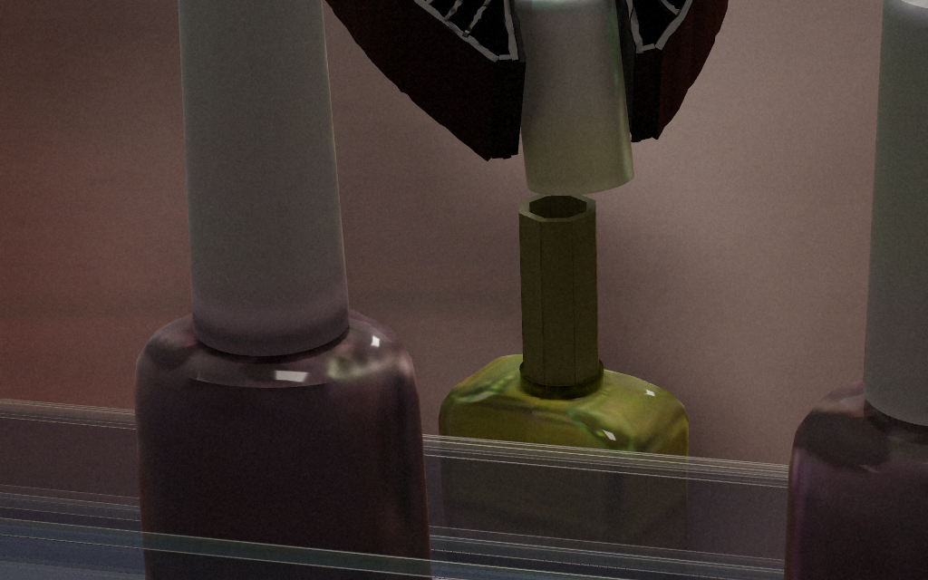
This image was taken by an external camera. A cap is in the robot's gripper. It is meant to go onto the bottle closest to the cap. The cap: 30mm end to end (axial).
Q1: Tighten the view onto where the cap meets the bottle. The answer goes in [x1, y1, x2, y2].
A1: [440, 0, 810, 370]
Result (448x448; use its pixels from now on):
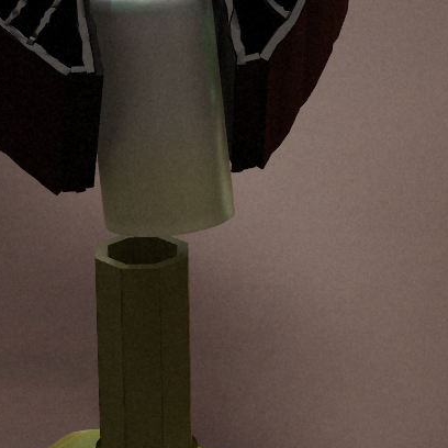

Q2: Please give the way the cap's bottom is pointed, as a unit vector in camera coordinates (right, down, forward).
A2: [0.12, 0.95, 0.30]

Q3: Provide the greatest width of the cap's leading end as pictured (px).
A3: 130

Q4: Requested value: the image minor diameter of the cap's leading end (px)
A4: 35

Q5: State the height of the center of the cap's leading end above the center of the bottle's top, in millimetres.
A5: 4.2

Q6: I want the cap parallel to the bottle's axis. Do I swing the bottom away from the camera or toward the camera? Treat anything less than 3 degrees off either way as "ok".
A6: Away

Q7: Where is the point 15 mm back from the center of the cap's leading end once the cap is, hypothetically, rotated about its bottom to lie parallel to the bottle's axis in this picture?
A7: [167, 104]

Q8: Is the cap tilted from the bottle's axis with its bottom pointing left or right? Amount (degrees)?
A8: 4.9 degrees right

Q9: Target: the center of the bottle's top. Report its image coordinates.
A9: [142, 250]

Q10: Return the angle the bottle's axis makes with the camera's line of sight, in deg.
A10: 67.5

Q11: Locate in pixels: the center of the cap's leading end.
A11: [169, 218]

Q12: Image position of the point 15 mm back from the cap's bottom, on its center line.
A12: [157, 100]

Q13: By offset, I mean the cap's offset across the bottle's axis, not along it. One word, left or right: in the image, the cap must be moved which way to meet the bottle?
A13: left

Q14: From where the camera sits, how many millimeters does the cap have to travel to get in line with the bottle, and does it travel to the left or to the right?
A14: 3.5 mm, to the left
